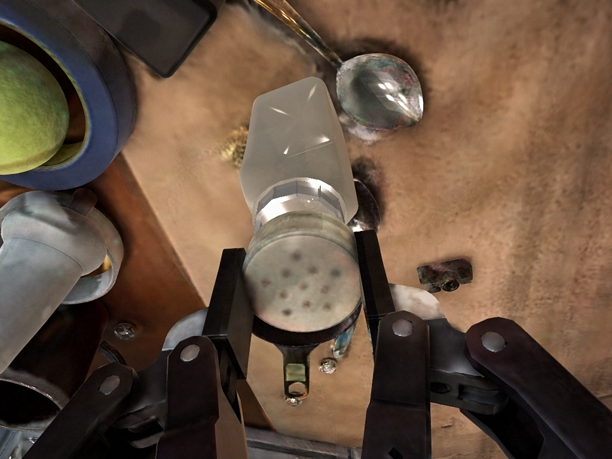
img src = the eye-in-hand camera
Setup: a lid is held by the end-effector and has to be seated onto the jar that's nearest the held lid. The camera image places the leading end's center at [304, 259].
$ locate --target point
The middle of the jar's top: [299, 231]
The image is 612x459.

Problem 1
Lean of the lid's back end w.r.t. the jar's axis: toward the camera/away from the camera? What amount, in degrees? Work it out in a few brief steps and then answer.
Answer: If it were straight, the lid would be seen about 43° from end-on
It's seen about 34° from end-on
Its back end leans 43 - 34 = 9° toward the camera, so its leading end points away from the camera
=> toward, 9 deg

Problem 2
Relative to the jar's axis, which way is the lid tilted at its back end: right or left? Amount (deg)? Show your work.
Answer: Leading end at [304, 259]
10 mm back along its center line: [303, 276]
If it were straight, that would be at [304, 279]
The difference has a component of 1.1 px left
At about 2.98 px/mm, that's 1.1 / 2.98 = 0.4 mm
Its back end leans asin(0.4 / 10) = 2° that way, so its leading end points right
=> left, 2 deg

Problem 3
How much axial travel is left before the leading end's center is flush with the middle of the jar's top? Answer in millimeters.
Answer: 14.8 mm

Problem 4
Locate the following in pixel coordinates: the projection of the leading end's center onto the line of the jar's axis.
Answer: [299, 258]

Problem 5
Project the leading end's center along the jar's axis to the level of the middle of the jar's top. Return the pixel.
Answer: [304, 233]
